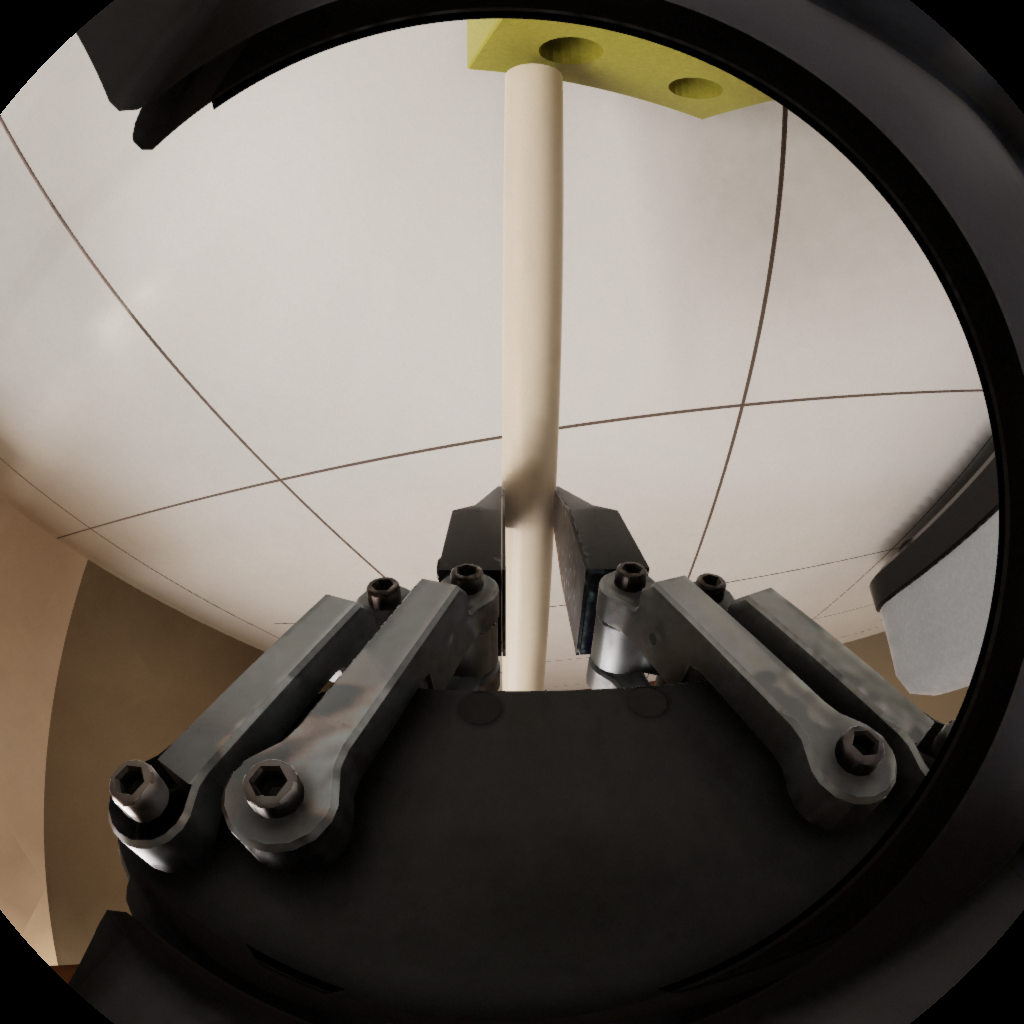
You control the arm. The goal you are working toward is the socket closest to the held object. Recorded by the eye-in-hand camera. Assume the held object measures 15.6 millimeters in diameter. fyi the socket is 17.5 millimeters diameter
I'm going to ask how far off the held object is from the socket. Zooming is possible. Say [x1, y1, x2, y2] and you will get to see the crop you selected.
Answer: [420, 0, 690, 270]
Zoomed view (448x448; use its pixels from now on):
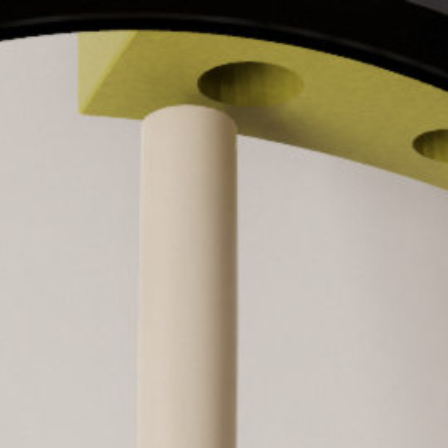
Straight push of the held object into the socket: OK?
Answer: Not yet. Tilt the held object's back end 6° farther from the camera, pivoting on its leading end. Shift the held object 10.5 mm right and 1.5 mm closer to the camera. Then slide it straight in.
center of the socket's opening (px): (250, 85)
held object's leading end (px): (188, 127)
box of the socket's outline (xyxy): [196, 61, 303, 106]
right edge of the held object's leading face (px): (236, 128)
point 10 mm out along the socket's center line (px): (252, 130)
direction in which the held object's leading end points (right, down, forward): [0.01, -0.92, -0.40]
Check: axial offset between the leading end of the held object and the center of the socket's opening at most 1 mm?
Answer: no
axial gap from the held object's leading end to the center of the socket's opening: 8.6 mm
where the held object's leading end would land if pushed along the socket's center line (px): (187, 89)
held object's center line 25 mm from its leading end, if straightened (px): (192, 251)
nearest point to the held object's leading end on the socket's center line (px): (252, 124)
